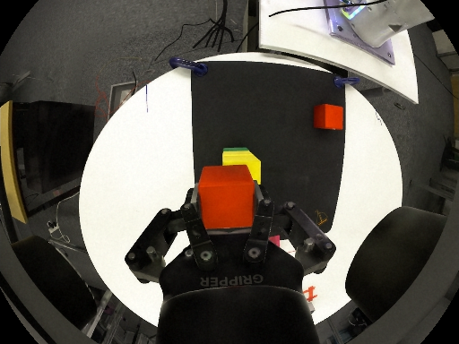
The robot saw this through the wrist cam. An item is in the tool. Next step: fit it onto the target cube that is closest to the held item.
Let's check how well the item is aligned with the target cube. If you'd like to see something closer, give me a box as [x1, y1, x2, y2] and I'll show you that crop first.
[170, 130, 280, 240]
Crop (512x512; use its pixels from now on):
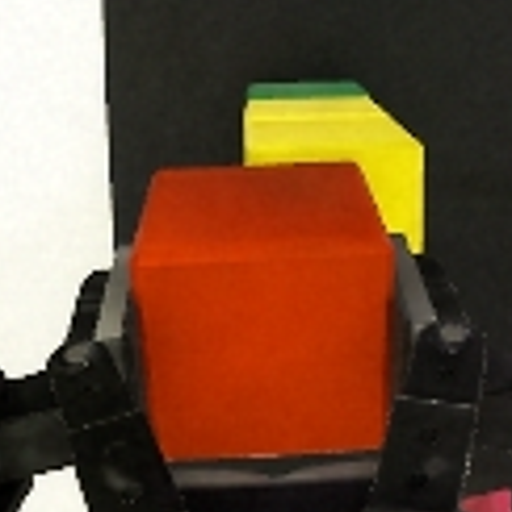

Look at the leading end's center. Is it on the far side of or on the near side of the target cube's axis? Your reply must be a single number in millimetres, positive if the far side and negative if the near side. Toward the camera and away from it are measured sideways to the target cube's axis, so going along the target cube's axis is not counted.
-5.7

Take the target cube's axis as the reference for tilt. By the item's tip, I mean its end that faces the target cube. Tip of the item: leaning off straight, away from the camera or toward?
Toward

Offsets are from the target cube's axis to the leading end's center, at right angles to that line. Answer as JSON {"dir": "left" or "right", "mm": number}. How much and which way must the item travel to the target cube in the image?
{"dir": "right", "mm": 21.4}

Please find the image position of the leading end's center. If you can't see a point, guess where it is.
(260, 255)

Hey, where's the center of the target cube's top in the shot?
(337, 230)

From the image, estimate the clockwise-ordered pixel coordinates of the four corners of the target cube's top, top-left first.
(249, 149), (423, 144), (419, 305), (254, 312)

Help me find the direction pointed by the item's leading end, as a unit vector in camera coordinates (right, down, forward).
[-0.04, -0.36, 0.93]

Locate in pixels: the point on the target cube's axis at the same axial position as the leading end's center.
(348, 259)

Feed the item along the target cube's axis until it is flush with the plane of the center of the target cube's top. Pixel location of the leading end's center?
(259, 226)

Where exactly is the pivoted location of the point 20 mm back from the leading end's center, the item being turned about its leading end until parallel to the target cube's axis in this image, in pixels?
(261, 282)
